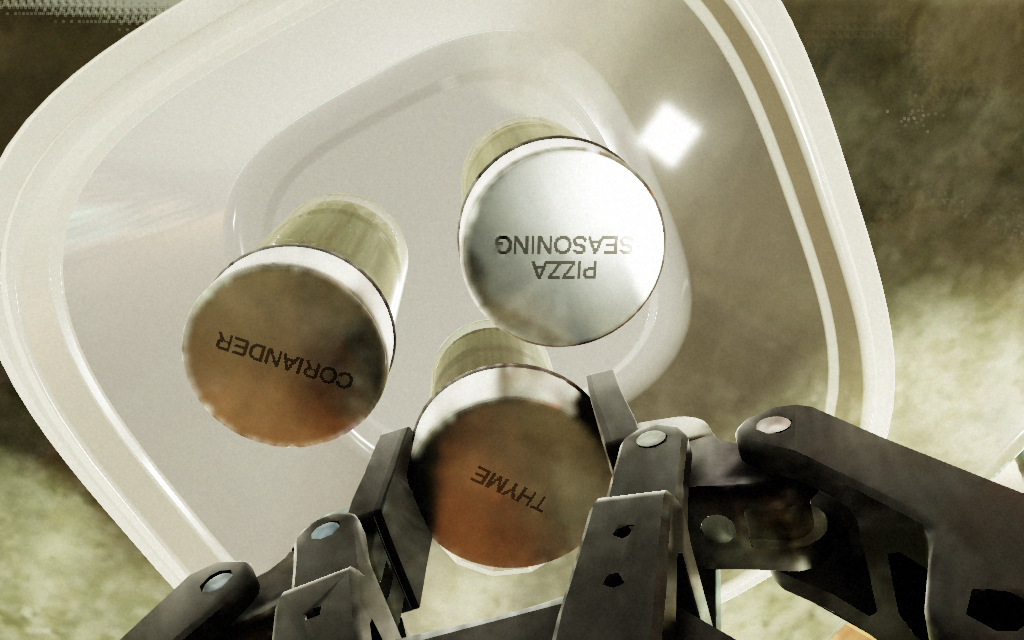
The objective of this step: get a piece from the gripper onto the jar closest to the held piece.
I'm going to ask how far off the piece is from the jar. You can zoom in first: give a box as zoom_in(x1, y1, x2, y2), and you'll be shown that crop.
zoom_in(220, 100, 760, 640)
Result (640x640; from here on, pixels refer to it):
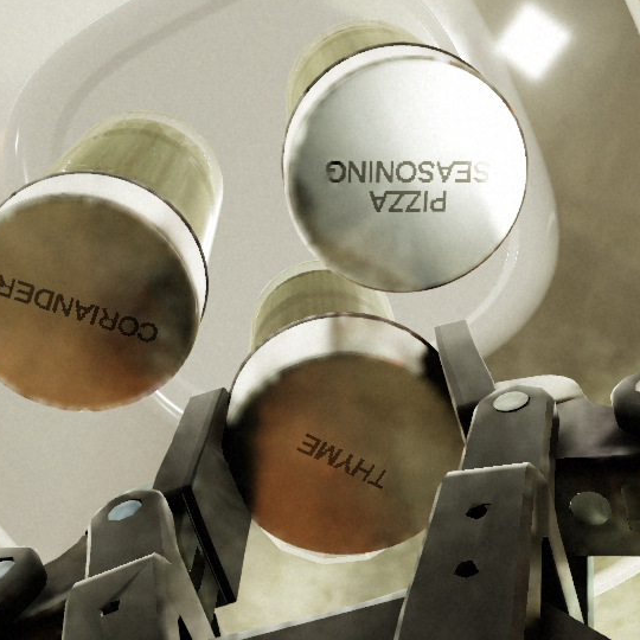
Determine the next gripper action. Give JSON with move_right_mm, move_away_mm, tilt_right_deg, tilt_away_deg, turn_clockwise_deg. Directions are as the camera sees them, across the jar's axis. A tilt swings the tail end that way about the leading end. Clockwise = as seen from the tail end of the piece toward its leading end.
{"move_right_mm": -2.7, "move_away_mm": 20.6, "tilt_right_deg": 4, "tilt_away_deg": -2, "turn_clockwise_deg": 0}
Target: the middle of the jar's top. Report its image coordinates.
(339, 490)
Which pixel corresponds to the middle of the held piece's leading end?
(344, 415)
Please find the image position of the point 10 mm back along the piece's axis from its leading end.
(344, 446)
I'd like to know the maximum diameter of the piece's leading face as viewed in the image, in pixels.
233
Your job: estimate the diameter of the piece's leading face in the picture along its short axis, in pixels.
198
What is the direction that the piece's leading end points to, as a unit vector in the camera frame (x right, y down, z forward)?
[-0.01, -0.39, 0.92]
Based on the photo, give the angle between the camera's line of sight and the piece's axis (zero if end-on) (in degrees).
33
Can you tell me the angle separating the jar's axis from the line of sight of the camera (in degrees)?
36
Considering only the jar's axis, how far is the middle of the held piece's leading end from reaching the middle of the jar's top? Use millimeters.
5.3 mm
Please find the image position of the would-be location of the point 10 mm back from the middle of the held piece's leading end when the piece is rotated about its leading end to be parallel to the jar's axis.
(347, 444)
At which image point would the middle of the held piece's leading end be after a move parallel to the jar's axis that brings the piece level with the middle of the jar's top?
(342, 401)
